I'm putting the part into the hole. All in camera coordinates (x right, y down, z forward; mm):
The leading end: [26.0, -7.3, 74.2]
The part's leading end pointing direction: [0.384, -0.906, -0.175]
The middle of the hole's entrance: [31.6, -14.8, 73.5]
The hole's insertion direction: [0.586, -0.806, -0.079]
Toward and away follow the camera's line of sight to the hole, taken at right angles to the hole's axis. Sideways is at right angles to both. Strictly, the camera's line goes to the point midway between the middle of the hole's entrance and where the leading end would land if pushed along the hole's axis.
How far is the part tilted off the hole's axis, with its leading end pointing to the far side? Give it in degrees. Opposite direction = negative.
-8.4
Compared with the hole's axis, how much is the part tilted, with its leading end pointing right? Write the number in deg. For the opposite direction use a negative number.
-11.3
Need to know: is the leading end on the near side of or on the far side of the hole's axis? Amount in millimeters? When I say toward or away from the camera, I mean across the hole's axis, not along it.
0.0 mm
